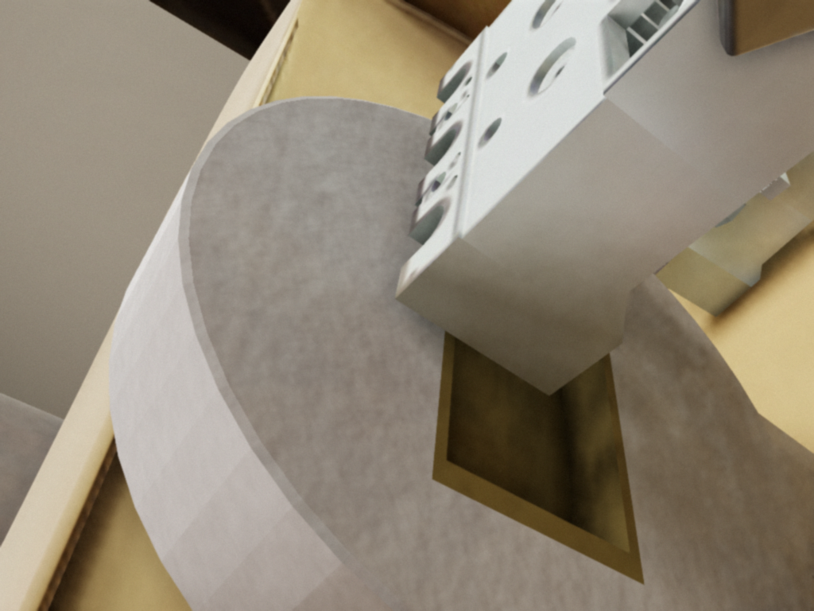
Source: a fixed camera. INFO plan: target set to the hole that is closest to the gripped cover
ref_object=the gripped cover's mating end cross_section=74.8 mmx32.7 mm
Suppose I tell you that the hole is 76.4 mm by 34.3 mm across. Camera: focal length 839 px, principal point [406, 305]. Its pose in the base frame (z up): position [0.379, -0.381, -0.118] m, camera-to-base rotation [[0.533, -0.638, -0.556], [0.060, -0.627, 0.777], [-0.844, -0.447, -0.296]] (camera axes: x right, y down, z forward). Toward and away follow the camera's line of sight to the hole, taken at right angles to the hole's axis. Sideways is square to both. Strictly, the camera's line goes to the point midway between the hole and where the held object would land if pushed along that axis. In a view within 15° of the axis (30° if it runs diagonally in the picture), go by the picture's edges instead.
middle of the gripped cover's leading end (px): [487, 216]
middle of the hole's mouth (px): [534, 343]
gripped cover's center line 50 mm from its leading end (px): [683, 27]
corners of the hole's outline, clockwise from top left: [465, 191], [590, 268], [630, 553], [446, 460]
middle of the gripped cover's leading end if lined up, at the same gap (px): [552, 325]
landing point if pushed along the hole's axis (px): [471, 235]
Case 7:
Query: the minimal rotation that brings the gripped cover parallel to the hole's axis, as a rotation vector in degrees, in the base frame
[0, -4, 5]
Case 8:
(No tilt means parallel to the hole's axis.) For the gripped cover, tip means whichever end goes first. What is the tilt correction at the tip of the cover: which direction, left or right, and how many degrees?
Right, 5.4°
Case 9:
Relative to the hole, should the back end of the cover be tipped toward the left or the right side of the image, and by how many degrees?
Toward the left side, 5.4 degrees
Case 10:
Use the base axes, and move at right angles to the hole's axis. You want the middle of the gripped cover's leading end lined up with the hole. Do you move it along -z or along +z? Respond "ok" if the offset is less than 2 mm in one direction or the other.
-z
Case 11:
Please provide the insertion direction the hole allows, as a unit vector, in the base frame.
[-1.00, 0.00, 0.00]
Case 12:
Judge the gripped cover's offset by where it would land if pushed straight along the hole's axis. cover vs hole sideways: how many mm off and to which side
23 mm, left
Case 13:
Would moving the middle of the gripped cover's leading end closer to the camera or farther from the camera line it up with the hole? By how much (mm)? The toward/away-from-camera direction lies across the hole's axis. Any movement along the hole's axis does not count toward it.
closer, 15 mm
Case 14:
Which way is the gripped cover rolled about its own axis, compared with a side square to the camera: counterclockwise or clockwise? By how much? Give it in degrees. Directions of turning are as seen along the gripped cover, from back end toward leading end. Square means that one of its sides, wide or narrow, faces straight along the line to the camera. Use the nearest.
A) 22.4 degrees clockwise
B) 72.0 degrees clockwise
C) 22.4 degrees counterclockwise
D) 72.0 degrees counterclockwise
C
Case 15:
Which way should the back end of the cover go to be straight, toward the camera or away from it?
Away from the camera, by 2.4°.
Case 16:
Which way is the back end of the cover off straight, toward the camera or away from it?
Toward the camera, by 2.4°.
